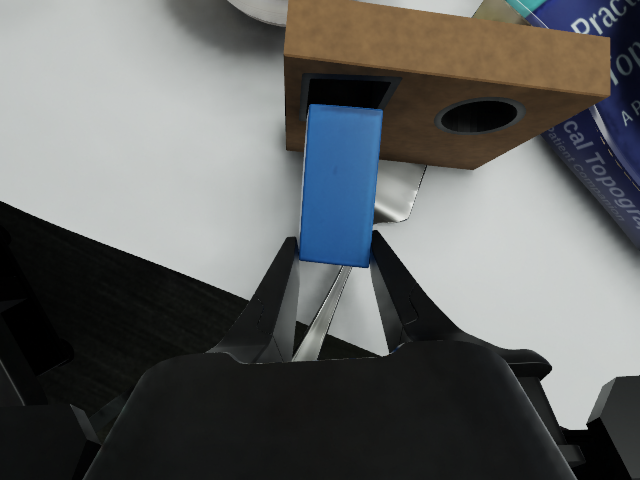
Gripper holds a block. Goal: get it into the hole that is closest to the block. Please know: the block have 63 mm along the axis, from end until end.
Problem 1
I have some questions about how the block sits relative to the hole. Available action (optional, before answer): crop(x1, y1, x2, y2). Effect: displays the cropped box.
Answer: crop(210, 40, 500, 330)
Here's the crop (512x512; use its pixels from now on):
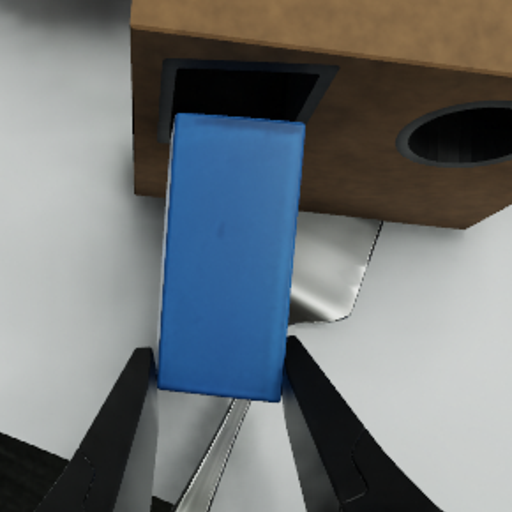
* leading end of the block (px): (230, 132)
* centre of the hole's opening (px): (235, 109)
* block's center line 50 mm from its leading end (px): (213, 334)
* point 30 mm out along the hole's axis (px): (226, 230)
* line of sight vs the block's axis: 76°
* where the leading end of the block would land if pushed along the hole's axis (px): (232, 115)
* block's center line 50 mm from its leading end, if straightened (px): (215, 333)
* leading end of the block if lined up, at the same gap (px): (234, 127)
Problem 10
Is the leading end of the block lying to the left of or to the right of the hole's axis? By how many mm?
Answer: left, 0.7 mm
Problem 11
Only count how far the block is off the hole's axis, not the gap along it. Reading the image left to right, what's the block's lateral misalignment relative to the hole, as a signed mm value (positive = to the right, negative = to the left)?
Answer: -0.7 mm
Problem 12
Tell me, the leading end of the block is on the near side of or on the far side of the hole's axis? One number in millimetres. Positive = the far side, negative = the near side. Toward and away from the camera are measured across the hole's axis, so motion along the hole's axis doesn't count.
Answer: 2.9
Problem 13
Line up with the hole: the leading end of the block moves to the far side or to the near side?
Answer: near side
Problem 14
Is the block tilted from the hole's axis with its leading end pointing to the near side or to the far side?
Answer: near side
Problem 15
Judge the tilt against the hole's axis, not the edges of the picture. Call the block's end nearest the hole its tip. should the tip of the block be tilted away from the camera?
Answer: yes
